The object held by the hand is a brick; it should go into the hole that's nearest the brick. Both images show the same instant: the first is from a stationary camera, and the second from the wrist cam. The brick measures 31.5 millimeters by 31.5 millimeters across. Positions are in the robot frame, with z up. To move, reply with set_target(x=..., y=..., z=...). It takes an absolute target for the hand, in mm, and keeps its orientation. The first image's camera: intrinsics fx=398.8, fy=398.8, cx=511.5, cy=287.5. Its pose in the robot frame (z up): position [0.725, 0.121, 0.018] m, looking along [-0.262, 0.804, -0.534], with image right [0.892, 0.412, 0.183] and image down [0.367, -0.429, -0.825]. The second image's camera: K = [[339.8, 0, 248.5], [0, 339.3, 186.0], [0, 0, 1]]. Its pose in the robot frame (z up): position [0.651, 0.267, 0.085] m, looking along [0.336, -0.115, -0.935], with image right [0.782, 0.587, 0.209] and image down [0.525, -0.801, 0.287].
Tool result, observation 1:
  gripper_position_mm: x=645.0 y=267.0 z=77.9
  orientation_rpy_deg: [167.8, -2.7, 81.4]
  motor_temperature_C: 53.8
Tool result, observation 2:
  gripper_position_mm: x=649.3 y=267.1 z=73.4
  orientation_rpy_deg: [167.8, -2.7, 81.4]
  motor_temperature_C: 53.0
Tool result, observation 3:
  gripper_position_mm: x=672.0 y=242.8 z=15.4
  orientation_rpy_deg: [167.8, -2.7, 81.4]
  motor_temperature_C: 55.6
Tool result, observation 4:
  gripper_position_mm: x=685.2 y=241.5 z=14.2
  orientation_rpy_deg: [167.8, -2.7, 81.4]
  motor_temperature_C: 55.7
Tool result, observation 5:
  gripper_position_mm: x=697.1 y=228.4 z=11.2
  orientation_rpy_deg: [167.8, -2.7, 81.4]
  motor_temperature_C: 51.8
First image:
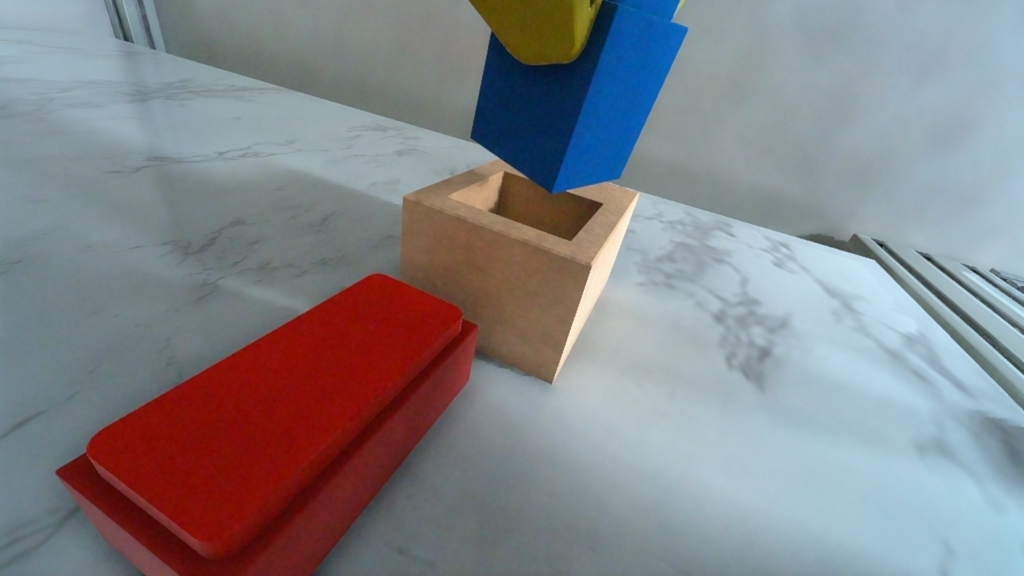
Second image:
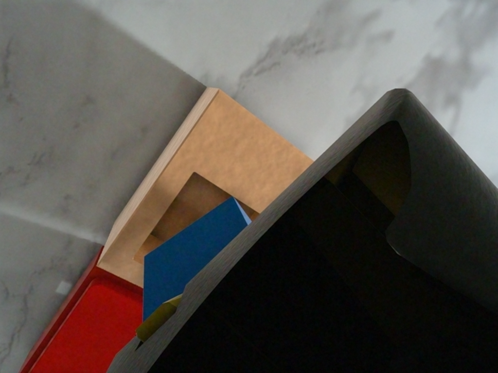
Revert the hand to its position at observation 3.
set_target(x=672.0, y=242.8, z=15.4)

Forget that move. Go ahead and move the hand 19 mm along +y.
set_target(x=697.1, y=247.4, z=11.2)

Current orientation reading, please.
[167.8, -2.7, 81.4]

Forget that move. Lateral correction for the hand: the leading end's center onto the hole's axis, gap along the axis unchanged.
set_target(x=695.7, y=227.5, z=11.2)
